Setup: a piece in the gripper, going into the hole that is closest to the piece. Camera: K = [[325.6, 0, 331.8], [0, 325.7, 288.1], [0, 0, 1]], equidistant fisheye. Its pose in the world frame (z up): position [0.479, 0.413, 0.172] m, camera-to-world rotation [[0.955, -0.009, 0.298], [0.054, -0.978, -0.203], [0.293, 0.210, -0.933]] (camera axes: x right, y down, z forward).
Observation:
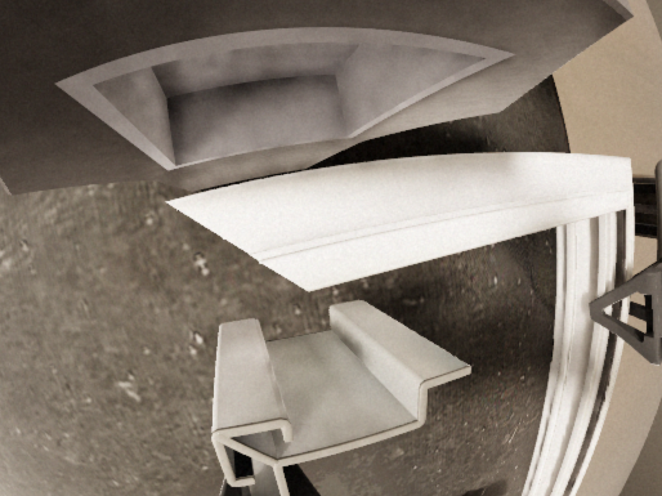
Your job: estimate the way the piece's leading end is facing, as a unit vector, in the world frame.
[-0.15, 0.99, -0.01]
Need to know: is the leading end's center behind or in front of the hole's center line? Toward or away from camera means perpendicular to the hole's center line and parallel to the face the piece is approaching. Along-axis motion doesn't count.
Behind
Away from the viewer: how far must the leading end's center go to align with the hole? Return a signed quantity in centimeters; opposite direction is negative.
-0.71
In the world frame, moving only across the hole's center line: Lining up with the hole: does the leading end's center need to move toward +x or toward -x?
+x
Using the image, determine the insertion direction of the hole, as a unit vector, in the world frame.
[-0.24, 0.97, 0.00]
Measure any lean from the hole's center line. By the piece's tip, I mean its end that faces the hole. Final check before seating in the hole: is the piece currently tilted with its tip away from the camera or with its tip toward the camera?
It is tilted with its tip 2° away from the camera.
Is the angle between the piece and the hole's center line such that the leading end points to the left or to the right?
Right
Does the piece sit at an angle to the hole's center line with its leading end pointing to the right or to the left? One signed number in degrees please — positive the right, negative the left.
5
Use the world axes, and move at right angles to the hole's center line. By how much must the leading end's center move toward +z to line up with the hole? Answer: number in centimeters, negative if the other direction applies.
0.74
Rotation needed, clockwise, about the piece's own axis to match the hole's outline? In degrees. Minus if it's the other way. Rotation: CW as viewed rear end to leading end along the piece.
0
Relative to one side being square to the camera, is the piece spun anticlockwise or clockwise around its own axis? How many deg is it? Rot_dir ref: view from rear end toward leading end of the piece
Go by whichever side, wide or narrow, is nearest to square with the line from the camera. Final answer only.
Clockwise, 12 deg
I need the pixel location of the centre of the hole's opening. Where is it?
x=279, y=115
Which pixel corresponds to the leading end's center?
x=313, y=342
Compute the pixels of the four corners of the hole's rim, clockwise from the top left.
x=92, y=85, x=486, y=58, x=347, y=136, x=175, y=166
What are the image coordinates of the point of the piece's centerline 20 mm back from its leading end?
x=321, y=410
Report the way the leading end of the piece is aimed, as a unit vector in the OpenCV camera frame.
[-0.09, -0.97, -0.23]
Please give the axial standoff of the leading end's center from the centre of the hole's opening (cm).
5.11 cm
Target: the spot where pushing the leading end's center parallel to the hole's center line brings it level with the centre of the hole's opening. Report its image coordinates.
x=270, y=126
